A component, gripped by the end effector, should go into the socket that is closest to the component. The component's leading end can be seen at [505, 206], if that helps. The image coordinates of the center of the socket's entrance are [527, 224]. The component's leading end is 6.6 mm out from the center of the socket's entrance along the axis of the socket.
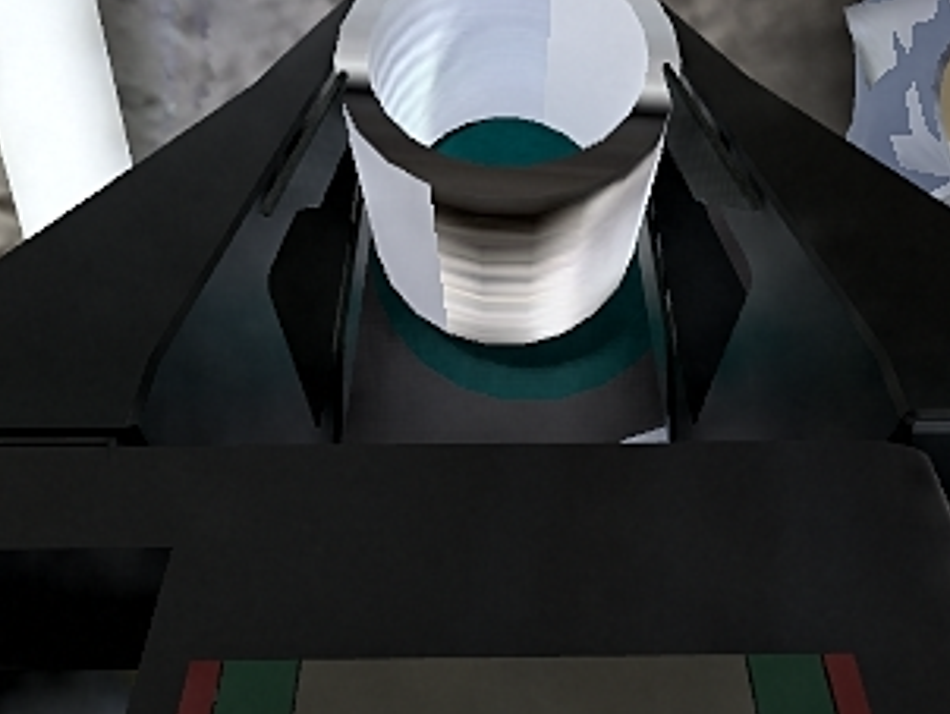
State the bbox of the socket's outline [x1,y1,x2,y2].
[395, 114, 662, 368]
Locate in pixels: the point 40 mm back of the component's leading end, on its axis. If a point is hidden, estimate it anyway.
[507, 52]
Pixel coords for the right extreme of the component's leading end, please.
[634, 199]
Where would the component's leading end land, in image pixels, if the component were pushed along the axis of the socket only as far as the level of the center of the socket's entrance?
[507, 224]
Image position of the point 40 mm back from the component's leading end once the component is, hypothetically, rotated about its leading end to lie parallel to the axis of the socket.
[490, 55]
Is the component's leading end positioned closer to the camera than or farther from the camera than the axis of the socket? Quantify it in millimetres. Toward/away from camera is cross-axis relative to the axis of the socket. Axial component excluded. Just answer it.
farther, 0.3 mm
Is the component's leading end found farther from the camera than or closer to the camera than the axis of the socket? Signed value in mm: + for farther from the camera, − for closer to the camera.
0.3
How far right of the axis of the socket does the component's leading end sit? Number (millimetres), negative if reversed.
-3.6
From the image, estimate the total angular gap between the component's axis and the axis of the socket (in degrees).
3 degrees
